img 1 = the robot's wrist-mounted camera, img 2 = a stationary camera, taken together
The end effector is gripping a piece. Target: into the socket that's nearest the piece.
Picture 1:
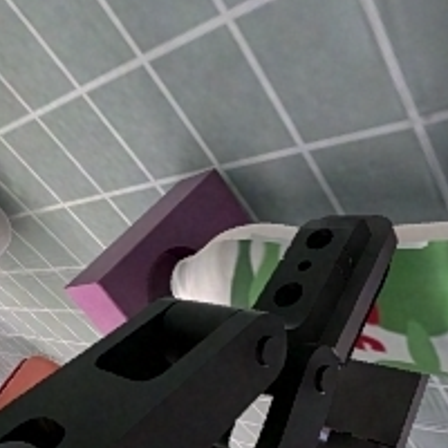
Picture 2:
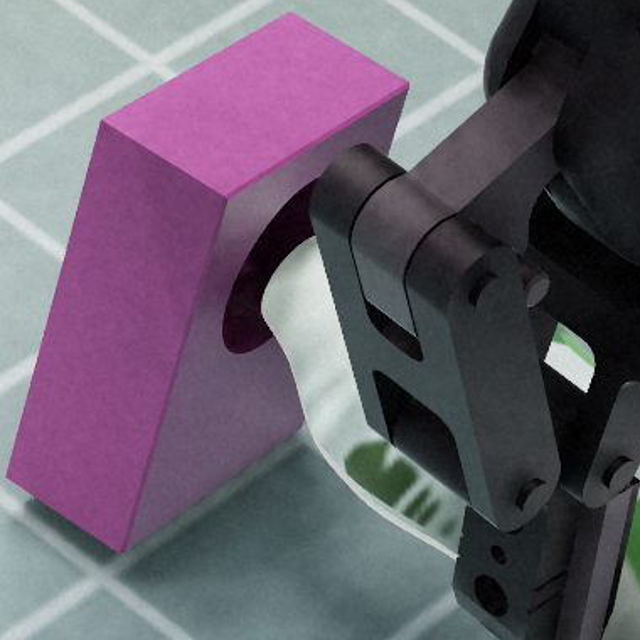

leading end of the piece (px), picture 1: (187, 281)
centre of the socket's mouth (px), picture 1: (184, 290)
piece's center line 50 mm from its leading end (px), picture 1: (311, 290)
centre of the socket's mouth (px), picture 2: (286, 264)
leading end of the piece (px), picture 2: (299, 275)
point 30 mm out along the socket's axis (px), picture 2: (447, 364)
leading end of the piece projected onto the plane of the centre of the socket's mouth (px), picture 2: (290, 270)
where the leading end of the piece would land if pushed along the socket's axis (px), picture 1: (184, 282)
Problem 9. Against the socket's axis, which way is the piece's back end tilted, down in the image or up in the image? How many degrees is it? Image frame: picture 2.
down, 7°
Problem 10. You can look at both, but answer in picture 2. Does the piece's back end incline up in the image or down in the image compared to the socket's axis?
down
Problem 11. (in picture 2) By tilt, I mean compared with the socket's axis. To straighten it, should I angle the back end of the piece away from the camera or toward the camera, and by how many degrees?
Away from the camera, 8 degrees
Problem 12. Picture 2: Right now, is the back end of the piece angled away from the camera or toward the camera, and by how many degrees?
Toward the camera, 8 degrees
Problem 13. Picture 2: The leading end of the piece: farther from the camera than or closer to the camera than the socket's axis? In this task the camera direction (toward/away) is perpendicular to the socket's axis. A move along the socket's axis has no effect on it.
farther
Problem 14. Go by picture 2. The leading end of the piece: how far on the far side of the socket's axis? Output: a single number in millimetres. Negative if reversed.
2.9
